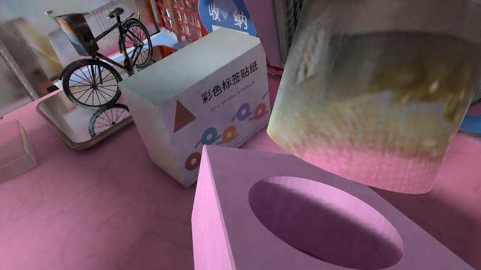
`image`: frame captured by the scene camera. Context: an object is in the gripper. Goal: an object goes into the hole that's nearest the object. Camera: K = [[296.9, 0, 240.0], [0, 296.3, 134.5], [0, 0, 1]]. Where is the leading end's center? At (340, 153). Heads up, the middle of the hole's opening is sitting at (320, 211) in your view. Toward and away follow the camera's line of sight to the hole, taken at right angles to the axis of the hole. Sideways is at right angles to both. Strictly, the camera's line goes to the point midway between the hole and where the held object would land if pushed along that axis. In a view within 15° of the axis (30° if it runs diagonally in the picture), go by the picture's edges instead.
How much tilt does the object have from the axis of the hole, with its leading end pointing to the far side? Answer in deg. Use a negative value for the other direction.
-1
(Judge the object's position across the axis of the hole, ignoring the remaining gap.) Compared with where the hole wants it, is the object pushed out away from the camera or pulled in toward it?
Pulled in
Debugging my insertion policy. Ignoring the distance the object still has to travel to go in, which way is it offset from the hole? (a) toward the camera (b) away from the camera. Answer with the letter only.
a
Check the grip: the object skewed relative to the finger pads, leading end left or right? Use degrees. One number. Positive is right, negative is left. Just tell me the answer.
-1
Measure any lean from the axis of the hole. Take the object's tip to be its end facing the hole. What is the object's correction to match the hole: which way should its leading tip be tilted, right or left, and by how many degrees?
Right, 3 degrees
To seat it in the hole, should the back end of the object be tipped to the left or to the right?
left
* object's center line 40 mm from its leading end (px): (386, 28)
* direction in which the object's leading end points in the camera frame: [-0.24, 0.93, 0.26]
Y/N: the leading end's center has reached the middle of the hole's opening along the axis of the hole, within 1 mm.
no
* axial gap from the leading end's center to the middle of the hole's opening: 23.2 mm
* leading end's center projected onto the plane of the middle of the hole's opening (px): (322, 215)
